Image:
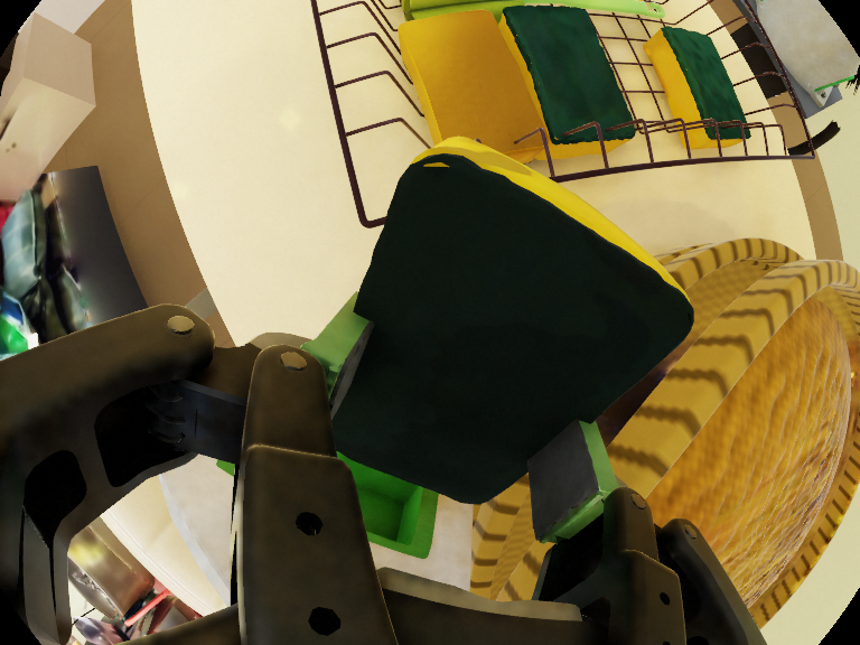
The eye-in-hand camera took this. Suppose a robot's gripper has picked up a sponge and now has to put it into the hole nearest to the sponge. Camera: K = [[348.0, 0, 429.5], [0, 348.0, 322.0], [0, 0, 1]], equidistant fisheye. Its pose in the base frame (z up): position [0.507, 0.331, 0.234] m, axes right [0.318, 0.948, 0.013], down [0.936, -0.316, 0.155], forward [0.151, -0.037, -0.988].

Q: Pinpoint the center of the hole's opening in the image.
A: (336, 476)
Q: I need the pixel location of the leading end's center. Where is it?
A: (405, 442)
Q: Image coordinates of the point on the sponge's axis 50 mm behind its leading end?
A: (463, 365)
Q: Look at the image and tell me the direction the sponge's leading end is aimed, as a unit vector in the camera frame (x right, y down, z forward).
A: [-0.40, 0.70, 0.58]
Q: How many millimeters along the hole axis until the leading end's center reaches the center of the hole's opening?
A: 23 mm
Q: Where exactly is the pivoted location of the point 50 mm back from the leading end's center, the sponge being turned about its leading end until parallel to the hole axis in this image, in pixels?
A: (462, 345)
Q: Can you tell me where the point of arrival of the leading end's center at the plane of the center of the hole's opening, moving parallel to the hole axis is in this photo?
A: (385, 473)
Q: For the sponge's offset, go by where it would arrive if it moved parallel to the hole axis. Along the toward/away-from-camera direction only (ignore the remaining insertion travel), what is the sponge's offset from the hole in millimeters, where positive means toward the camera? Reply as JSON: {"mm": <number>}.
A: {"mm": -14}
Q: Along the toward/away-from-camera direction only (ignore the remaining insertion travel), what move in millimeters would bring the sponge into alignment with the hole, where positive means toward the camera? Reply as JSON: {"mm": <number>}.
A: {"mm": 14}
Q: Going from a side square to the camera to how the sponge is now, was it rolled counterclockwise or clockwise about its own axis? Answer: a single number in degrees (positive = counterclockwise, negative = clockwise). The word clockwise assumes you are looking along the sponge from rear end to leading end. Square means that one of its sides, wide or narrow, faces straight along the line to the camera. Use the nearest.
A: 17
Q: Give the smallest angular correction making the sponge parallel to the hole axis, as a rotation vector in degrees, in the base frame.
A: [-8, -9, 1]
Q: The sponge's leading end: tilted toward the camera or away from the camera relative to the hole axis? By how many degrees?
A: Away, 12°
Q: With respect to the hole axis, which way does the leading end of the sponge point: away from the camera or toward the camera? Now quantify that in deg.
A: Away, 12°
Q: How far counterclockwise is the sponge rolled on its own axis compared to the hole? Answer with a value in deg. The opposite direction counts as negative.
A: 1
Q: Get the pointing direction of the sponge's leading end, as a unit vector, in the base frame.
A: [0.62, -0.63, -0.47]
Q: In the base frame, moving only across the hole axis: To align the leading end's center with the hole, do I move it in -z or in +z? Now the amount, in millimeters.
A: +z, 12 mm
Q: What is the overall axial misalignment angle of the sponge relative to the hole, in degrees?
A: 12°
